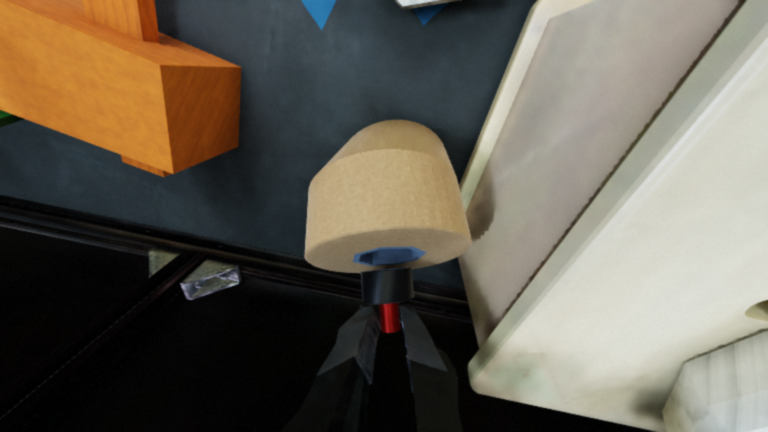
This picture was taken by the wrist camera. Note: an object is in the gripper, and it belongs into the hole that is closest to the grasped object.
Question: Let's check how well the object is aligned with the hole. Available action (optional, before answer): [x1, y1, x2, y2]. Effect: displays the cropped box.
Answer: [350, 220, 480, 350]
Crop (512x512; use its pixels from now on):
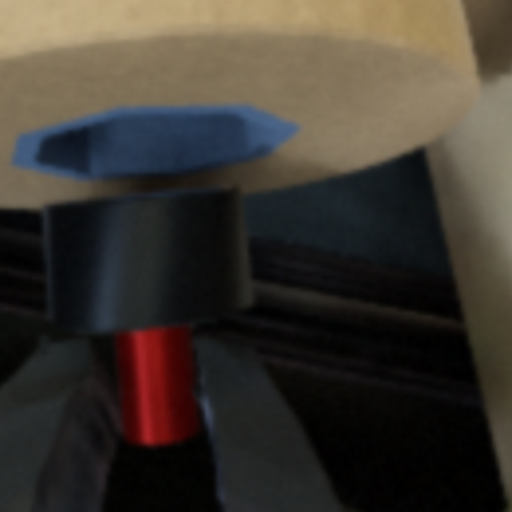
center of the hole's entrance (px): (152, 146)
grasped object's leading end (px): (139, 195)
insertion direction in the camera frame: [-0.08, -0.91, 0.41]
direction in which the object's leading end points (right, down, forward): [-0.09, -0.98, 0.20]
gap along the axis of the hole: 4 mm
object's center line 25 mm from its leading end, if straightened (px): (156, 410)
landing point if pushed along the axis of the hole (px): (136, 162)
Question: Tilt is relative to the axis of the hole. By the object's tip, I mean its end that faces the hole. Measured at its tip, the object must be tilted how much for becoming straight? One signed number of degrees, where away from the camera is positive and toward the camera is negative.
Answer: +12°
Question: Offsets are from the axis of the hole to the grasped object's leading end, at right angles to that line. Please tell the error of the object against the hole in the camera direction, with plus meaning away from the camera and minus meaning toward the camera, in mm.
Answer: +7 mm
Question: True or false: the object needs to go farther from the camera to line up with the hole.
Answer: False
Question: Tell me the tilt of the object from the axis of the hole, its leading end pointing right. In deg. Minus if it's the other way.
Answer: 0
